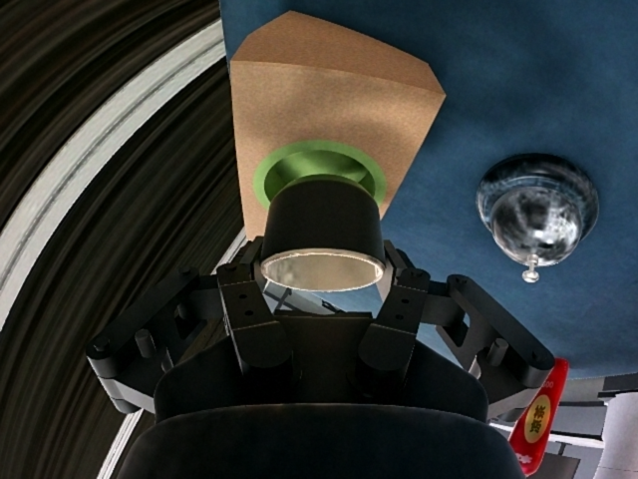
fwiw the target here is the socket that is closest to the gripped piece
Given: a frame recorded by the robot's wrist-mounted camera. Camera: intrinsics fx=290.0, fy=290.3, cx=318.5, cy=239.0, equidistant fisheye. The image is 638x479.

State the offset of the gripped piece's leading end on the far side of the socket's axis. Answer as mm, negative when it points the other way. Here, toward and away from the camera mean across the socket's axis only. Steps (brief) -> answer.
Leading end at x=324, y=200, socket at x=319, y=191
Gap along the axis ≈ 6.6 mm
Pushed straight in, it lands at x=324, y=191
Its miss has a component of 0.7 px towards the camera
Scale that way ≈ 1.18 px/mm
Offset = 0.7 / 1.18 = 0.6 mm
Final answer: -0.6

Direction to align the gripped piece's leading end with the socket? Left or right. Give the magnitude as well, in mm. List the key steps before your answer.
Leading end at x=324, y=200, socket at x=319, y=191
Gap along the axis ≈ 6.6 mm
Pushed straight in, it lands at x=324, y=191
Its miss has a component of 5.0 px right
Scale that way ≈ 1.83 px/mm
Offset = 5.0 / 1.83 = 2.7 mm
Final answer: 2.7 mm left

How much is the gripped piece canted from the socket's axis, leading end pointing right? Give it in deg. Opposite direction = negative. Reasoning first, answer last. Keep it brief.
Leading end at x=324, y=200
30 mm back along its center line: x=323, y=253
If it were straight, that would be at x=322, y=250
The difference has a component of 0.8 px right
At about 2.08 px/mm, that's 0.8 / 2.08 = 0.4 mm
Its back end leans asin(0.4 / 30) = 1° that way, so its leading end points left
Final answer: -1

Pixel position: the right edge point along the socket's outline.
x=374, y=194

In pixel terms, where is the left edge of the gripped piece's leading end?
x=278, y=199

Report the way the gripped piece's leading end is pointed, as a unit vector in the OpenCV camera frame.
[0.03, -0.90, 0.43]
